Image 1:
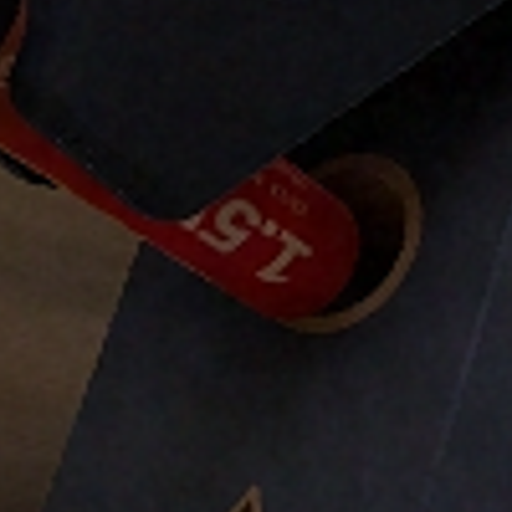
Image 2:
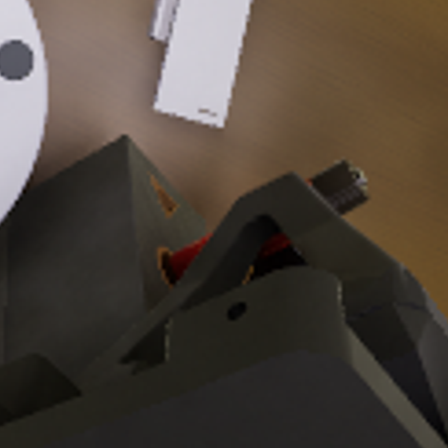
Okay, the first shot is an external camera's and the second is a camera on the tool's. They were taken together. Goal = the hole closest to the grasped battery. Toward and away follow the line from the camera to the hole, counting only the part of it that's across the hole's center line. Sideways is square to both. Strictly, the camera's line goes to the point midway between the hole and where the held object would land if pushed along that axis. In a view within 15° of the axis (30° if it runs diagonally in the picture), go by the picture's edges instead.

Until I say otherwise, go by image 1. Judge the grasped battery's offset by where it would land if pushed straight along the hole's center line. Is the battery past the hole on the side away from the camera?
Yes

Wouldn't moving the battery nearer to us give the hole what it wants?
Yes

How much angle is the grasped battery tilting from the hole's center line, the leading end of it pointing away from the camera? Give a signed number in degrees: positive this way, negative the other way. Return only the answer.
0
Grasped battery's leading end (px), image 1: (305, 260)
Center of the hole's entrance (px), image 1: (337, 241)
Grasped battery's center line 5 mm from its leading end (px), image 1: (264, 232)
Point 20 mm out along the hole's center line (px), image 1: (159, 115)
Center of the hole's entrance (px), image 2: (176, 276)
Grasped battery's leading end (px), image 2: (182, 275)
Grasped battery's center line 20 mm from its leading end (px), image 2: (262, 232)
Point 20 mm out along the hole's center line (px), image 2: (257, 233)
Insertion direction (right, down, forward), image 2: [-0.85, 0.52, 0.08]
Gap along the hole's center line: 0 mm
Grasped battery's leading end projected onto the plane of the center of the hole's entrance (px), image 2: (180, 276)
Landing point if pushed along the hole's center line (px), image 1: (308, 263)
